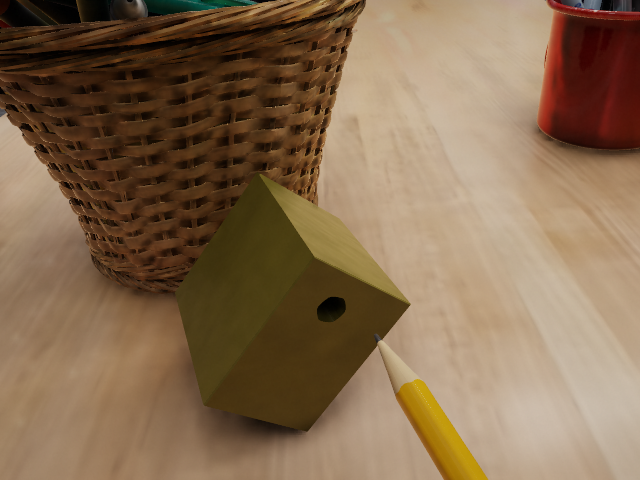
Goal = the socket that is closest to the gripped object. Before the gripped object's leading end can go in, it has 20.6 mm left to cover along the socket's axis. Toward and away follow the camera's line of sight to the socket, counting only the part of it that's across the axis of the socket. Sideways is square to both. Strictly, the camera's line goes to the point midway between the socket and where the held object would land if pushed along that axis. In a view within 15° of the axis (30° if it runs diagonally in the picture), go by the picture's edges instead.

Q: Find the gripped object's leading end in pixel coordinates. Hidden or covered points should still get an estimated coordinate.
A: (374, 333)
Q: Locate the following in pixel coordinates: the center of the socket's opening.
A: (331, 309)
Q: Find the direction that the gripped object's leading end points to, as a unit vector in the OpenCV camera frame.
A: [-0.37, -0.59, 0.72]
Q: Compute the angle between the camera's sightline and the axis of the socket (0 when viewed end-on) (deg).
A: 44
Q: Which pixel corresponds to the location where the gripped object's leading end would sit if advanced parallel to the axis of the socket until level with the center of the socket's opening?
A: (342, 288)
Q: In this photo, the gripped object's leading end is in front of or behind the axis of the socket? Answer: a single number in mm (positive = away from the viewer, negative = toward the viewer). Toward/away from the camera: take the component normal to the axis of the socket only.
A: -4.5
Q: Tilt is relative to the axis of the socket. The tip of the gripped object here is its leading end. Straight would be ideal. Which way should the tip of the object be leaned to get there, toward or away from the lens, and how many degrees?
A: Away from the lens, 7°
